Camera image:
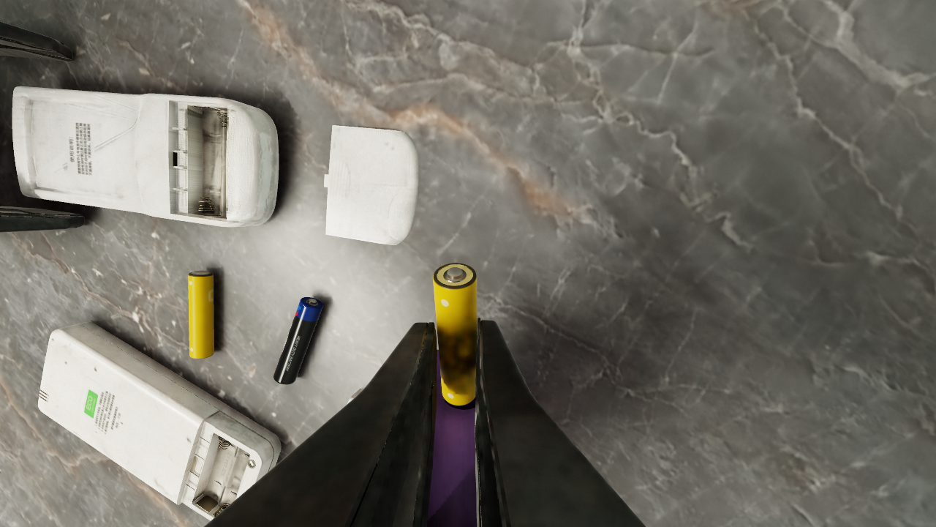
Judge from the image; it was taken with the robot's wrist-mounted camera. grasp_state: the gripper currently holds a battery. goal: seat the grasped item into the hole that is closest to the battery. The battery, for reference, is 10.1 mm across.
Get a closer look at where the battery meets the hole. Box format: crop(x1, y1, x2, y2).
crop(370, 300, 550, 480)
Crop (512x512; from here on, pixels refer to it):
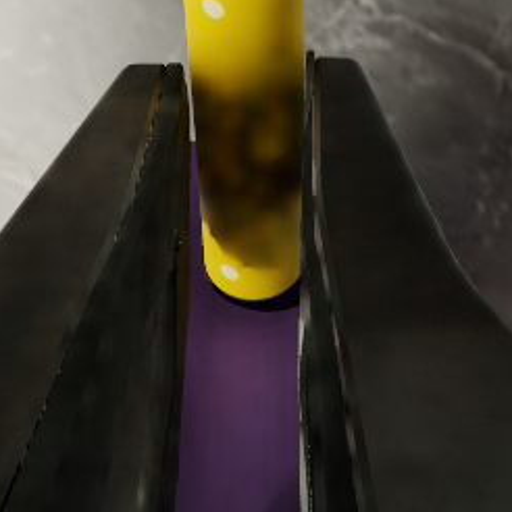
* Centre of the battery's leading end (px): (255, 265)
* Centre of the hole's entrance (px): (269, 248)
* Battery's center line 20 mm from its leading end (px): (249, 126)
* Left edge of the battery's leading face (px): (205, 267)
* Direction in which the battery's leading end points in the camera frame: [0.01, 0.82, 0.57]
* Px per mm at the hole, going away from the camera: 8.0
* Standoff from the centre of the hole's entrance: 0.24 cm
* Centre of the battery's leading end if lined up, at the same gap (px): (268, 234)
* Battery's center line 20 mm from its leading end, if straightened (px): (250, 130)
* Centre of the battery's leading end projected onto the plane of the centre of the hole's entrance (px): (255, 279)
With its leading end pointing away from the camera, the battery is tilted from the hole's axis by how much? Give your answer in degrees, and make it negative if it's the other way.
-2
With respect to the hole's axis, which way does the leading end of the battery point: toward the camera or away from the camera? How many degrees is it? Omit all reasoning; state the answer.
2° toward
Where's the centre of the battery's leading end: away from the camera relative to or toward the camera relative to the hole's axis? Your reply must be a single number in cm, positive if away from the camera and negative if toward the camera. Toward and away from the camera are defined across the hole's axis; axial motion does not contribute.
-0.37
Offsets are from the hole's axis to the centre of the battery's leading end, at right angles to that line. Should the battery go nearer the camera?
No
